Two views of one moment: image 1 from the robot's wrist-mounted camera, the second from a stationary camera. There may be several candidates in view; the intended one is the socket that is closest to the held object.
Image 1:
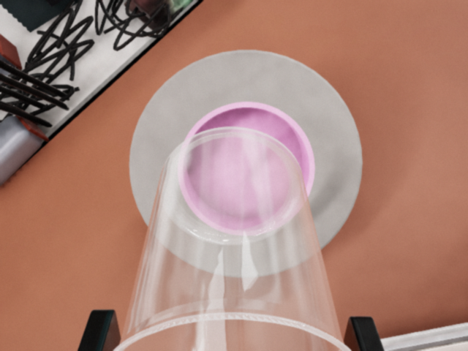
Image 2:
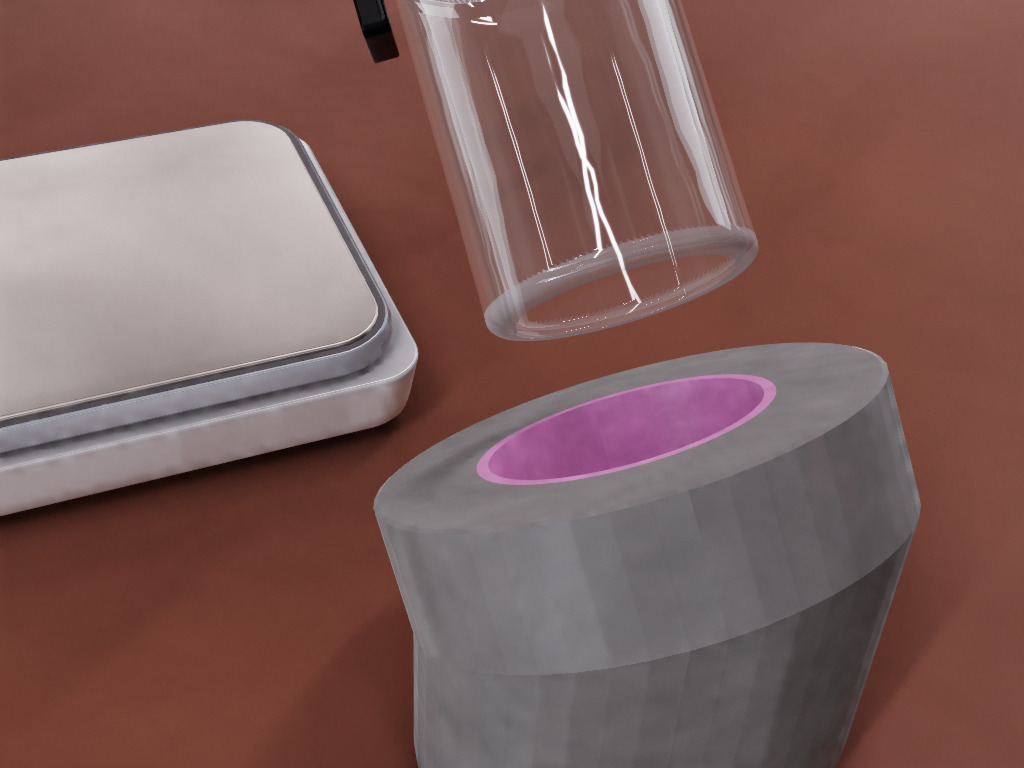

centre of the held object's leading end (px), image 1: (231, 187)
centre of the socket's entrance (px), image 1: (246, 171)
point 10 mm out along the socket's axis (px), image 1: (247, 175)
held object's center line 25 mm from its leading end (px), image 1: (231, 222)
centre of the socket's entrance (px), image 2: (624, 426)
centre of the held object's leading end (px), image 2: (625, 297)
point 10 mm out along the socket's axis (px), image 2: (613, 386)
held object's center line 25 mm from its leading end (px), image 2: (595, 199)
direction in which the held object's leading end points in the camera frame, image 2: [0.27, 0.95, -0.18]
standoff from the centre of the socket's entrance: 29.5 mm
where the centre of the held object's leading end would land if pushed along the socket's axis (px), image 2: (657, 415)
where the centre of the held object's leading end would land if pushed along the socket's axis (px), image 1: (230, 172)
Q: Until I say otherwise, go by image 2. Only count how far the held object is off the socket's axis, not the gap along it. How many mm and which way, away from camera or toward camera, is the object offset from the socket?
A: 1.3 mm away from the camera.
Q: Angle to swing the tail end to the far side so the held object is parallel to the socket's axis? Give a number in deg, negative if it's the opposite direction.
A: -21
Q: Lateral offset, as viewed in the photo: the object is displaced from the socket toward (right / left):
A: Right
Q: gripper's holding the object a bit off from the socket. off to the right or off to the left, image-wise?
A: to the right
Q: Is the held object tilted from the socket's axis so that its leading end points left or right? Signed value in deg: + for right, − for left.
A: +1
